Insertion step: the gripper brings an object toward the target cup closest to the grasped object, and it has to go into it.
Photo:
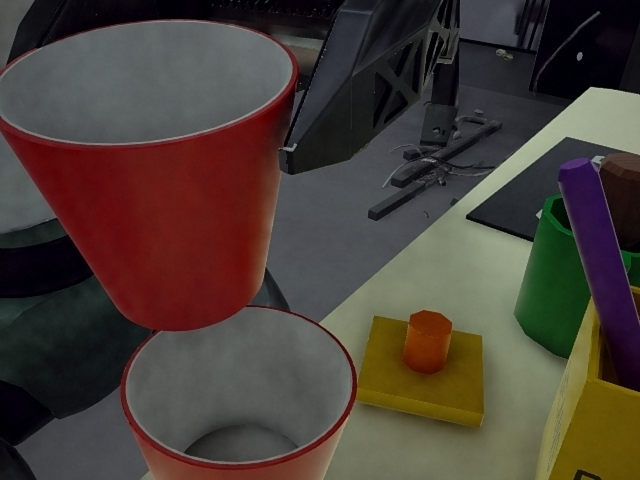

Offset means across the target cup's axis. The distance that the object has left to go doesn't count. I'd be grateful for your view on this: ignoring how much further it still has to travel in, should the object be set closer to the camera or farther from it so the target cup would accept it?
closer
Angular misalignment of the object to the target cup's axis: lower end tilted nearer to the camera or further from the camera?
Further
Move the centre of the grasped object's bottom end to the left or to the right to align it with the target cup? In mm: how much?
11.5 mm right
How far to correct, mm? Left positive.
-11.5 mm
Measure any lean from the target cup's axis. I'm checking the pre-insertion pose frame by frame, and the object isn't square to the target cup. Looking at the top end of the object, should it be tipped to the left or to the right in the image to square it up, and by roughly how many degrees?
To the right, about 6°
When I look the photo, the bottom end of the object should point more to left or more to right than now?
left
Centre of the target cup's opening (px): [241, 372]
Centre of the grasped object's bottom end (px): [189, 275]
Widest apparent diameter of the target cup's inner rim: 221 px
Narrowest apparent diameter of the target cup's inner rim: 152 px
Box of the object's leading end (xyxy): [110, 228, 264, 333]
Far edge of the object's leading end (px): [188, 228]
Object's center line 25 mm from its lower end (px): [171, 186]
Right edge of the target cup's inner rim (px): [347, 365]
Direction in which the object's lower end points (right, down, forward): [0.00, 0.77, 0.64]
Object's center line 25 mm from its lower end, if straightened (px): [183, 176]
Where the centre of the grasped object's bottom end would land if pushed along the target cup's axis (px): [192, 337]
